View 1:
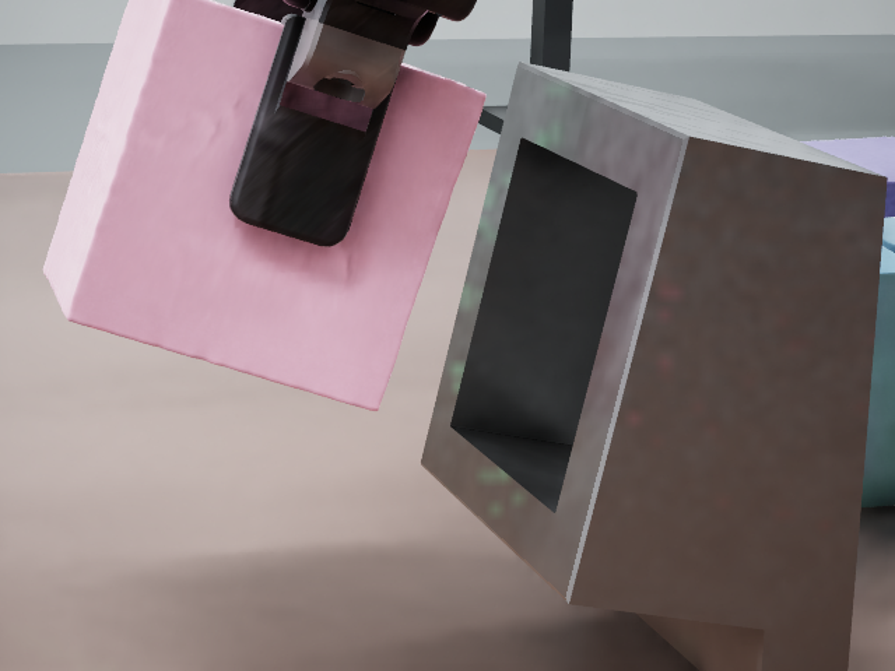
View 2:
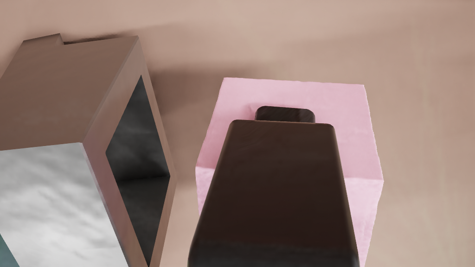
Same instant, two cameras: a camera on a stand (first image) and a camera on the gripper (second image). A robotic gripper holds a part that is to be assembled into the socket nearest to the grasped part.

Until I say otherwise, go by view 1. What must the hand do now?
Tilt the part's back end 7° toward the bottom of the picture and 6° to the near side, pivoting on its leading end. Turn it 2° clockwise, as seen from its back end. Move the part 11.5 mm toward the bottom of the picture and 2.8 mm to the far side. Then guide it straight in.

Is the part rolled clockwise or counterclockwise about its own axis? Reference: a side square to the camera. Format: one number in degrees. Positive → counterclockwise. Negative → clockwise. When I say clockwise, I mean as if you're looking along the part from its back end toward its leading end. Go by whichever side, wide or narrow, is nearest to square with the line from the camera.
-5
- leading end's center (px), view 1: (403, 233)
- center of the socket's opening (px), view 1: (537, 317)
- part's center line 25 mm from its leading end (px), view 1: (282, 195)
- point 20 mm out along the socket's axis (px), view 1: (445, 301)
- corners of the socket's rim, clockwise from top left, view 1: (521, 133), (637, 193), (555, 517), (450, 425)
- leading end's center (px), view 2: (213, 174)
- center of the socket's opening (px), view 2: (144, 166)
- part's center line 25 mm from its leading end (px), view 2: (273, 178)
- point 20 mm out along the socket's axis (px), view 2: (188, 162)
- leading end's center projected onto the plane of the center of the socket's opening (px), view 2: (138, 182)
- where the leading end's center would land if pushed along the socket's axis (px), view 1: (553, 261)
